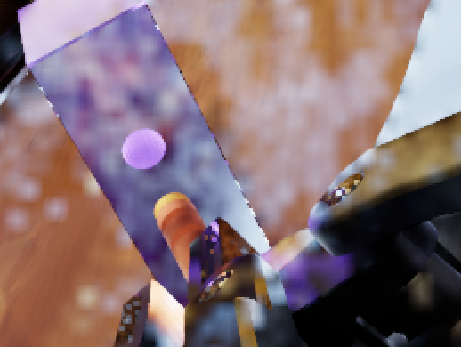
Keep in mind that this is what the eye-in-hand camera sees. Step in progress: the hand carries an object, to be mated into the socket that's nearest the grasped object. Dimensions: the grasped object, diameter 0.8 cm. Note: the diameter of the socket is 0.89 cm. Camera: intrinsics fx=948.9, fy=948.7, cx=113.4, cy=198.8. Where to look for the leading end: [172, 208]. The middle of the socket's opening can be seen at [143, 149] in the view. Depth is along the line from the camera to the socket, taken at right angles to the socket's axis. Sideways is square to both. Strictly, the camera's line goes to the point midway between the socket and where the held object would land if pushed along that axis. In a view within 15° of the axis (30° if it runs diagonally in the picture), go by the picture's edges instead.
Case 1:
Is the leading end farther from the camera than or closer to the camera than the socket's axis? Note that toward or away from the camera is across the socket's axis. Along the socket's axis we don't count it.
Farther
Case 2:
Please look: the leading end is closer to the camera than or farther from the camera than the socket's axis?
Farther
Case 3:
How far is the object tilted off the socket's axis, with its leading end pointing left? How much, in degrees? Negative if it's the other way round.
4
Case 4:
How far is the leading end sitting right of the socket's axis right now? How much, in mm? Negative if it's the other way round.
0.7
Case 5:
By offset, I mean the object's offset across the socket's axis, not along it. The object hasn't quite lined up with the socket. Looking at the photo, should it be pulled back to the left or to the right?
It should be pulled back to the left.
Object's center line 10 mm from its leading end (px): [187, 236]
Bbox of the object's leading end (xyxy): [153, 191, 190, 224]
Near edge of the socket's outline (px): [136, 131]
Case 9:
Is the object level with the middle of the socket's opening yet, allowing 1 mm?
No
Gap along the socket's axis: 13.6 mm
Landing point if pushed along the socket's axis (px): [159, 178]
